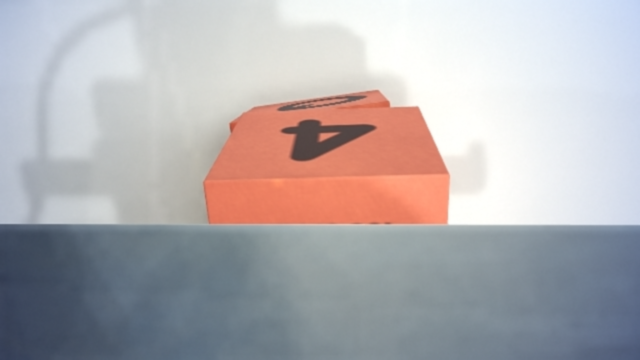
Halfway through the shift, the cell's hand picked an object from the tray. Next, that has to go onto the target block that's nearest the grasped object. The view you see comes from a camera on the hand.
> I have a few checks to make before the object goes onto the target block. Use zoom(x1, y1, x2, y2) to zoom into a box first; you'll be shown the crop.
zoom(230, 20, 560, 350)
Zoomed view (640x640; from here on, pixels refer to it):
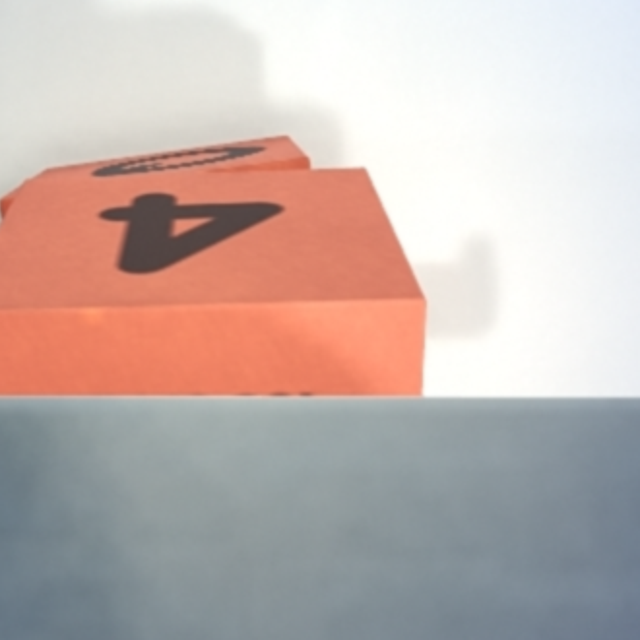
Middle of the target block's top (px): [174, 329]
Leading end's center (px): [200, 328]
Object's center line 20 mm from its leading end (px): [198, 388]
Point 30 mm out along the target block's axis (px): [165, 383]
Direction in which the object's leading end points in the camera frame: [0.04, -0.39, 0.92]
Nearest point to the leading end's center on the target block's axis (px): [172, 342]
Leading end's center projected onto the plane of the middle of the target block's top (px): [200, 315]
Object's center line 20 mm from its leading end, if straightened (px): [198, 364]
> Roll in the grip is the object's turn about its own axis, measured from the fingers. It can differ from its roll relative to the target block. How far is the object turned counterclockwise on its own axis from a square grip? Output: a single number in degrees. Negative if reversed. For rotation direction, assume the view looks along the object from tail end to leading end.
2
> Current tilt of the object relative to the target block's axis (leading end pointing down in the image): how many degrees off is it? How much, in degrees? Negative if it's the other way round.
-10
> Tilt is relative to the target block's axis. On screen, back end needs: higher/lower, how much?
Higher, 10°
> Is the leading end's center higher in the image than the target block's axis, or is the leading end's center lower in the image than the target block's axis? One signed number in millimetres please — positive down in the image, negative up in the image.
-2.2
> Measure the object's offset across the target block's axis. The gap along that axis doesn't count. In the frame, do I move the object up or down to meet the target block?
down
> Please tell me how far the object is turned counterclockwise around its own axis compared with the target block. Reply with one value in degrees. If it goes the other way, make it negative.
-6
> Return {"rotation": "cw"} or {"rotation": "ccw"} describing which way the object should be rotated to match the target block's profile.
{"rotation": "ccw"}
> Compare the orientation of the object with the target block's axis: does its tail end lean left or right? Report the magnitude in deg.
0°
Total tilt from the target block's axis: 10°
